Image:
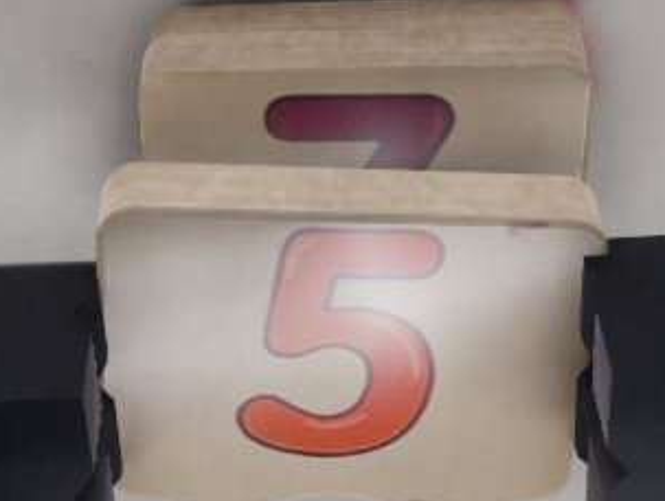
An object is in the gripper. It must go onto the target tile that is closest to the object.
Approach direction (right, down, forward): [-0.03, -0.55, 0.84]
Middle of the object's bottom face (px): (341, 323)
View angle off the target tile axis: 36.1°

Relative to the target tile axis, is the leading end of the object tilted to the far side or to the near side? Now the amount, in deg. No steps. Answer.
0.6° to the far side
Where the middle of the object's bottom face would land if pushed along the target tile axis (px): (336, 217)

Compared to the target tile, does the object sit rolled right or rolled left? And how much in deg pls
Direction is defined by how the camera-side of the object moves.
3.8° right

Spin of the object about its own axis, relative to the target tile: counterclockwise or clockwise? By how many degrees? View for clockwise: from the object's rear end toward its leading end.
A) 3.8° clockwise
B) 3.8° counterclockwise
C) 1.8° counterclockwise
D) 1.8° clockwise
A

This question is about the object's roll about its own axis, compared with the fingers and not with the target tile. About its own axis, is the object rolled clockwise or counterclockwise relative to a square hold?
Clockwise

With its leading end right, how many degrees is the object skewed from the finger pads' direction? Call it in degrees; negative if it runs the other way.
0.0

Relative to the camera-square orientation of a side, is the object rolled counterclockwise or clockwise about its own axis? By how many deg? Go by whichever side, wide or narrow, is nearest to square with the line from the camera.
6.0° clockwise
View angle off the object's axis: 38.8°
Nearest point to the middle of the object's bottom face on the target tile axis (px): (373, 321)
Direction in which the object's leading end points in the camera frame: [-0.03, -0.54, 0.84]
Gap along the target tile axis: 13.4 mm
